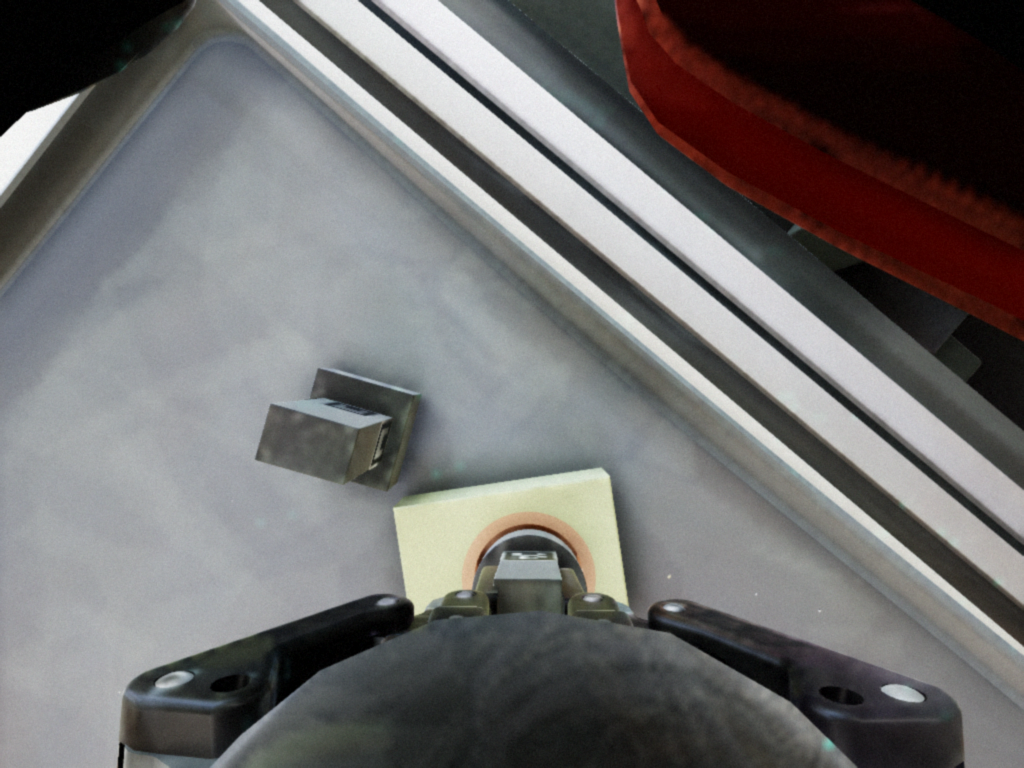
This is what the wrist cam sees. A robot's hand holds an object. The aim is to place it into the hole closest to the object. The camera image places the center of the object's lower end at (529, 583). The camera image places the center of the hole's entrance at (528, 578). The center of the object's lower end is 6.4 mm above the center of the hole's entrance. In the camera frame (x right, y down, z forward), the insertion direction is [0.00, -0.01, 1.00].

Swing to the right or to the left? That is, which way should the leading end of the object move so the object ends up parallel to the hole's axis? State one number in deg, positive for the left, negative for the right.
1
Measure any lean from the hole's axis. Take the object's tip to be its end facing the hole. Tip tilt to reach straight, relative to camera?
10° toward the camera.
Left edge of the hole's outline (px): (474, 583)
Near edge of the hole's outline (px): (524, 524)
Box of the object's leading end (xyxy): [477, 529, 583, 640]
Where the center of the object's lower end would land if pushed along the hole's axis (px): (529, 577)
